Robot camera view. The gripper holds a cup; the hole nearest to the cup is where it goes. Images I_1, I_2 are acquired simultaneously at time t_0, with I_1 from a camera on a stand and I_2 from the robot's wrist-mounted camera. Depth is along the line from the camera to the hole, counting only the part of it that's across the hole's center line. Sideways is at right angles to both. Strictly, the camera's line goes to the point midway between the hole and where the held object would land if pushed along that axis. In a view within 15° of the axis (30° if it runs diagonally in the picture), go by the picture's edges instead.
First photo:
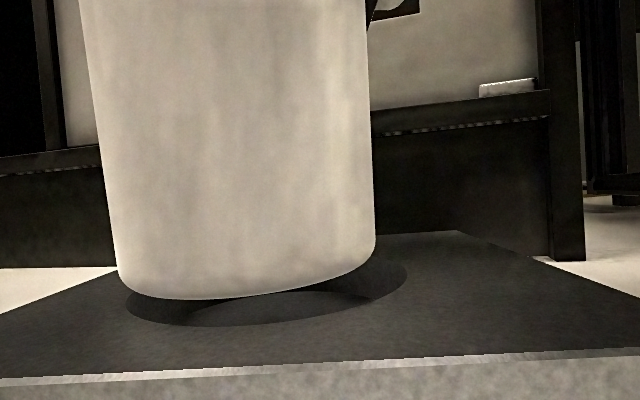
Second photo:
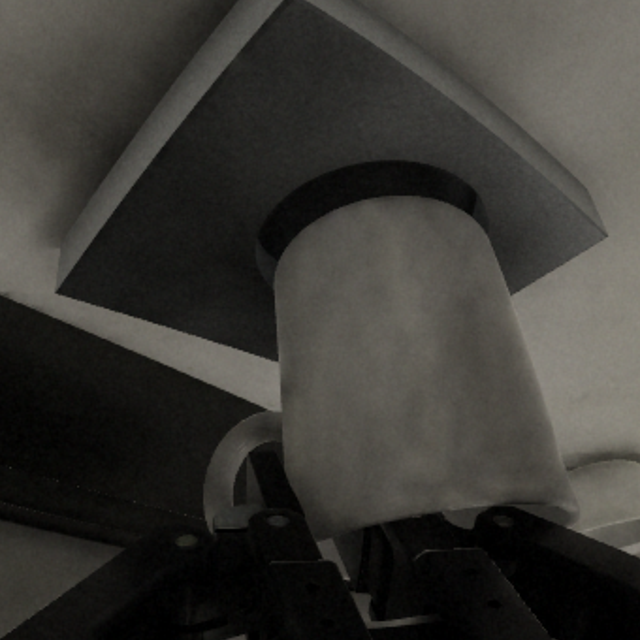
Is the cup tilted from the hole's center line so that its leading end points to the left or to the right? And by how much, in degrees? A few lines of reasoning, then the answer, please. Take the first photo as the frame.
Leading end at (255, 267)
50 mm back along its center line: (237, 76)
If it were straight, that would be at (240, 75)
The difference has a component of 3.2 px to the left
At about 3.95 px/mm, that's 3.2 / 3.95 = 0.8 mm
Its back end leans asin(0.8 / 50) = 1° that way, so its leading end points to the right
=> 1° right
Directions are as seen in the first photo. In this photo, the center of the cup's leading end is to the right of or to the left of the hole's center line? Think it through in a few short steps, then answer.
Leading end at (255, 267), hole at (272, 277)
Gap along the axis ≈ 2.2 mm
Pushed straight in, it lands at (256, 276)
Its miss has a component of 16.2 px to the left
Scale that way ≈ 3.91 px/mm
Offset = 16.2 / 3.91 = 4.1 mm
=> Left
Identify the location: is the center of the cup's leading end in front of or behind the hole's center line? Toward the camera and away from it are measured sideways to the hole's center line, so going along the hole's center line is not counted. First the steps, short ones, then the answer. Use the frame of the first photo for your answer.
The first photo: leading end at (255, 267), hole at (272, 277)
The second photo: leading end at (381, 263), hole at (374, 247)
Let g be the gap along the axis, d the offset away from the first photo's camera, and s the offset to the right in the first photo
s ≈ -4.1 mm
In the first photo it looks 2.8 mm out along the axis: 0.97 g + 0.22 d = 2.8
In the second photo it looks 1.1 mm across the axis (right is positive): -0.65 d - 0.76 s = 1.1
Solving: g = 2.2 mm, d = 3.1 mm
=> Behind
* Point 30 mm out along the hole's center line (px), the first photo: (263, 160)
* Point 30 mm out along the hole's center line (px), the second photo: (392, 337)
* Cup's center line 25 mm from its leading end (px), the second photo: (397, 337)
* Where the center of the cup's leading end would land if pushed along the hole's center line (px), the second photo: (380, 257)
